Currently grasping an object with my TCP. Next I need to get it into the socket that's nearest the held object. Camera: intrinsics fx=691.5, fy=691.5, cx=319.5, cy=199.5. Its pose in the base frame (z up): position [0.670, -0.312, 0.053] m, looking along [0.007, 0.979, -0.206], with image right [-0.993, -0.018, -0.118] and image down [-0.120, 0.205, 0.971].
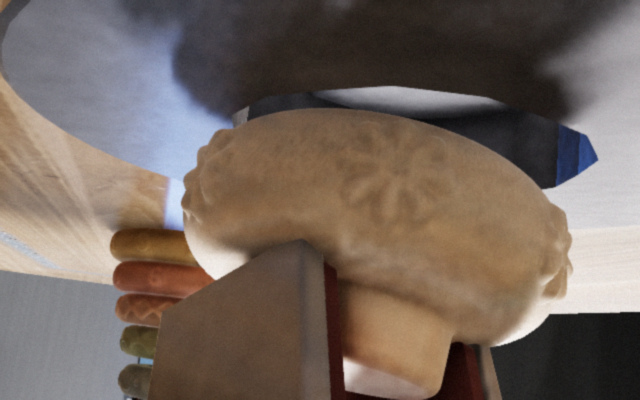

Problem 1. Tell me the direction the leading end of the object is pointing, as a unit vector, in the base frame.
[-0.12, 0.18, -0.98]
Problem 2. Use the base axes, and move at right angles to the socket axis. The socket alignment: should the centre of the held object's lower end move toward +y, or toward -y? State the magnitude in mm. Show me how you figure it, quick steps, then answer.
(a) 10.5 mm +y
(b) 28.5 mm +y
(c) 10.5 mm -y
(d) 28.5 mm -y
Move to the right ≈ 3.2 mm, along [-1.00, -0.10, 0.00]
Move away from the viewer ≈ 10.8 mm, along [-0.10, 1.00, 0.00]
y: 3.2 × -0.1 + 10.8 × 1.0 = 10.5 mm
Answer: a
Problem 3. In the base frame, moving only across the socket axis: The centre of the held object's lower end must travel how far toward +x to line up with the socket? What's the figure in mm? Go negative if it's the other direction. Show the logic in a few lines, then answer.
Move to the right ≈ 3.2 mm, along [-1.00, -0.10, 0.00]
Move away from the viewer ≈ 10.8 mm, along [-0.10, 1.00, 0.00]
x: 3.2 × -1.0 + 10.8 × -0.1 = -4.3 mm
Answer: -4.3
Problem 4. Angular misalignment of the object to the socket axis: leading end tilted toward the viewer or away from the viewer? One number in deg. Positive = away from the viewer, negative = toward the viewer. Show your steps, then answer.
If it were straight, the object would be seen about 77° from end-on
It's seen about 66° from end-on
Its tail end leans 77 - 66 = 11° toward the viewer, so its leading end points away from the viewer
Answer: 11
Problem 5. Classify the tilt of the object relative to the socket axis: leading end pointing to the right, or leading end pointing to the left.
Right
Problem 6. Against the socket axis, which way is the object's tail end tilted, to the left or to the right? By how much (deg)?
6° left
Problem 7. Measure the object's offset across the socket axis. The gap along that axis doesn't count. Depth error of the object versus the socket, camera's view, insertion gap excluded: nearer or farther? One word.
nearer
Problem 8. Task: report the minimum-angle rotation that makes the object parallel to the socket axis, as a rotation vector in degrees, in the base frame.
[-11, -7, 0]
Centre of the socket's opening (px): (406, 154)
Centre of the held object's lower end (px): (380, 188)
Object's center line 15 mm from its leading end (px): (358, 287)
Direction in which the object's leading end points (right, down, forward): [0.23, -0.90, 0.38]
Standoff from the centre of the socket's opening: 8.6 mm
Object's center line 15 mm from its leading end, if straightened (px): (370, 293)
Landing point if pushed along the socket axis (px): (386, 131)
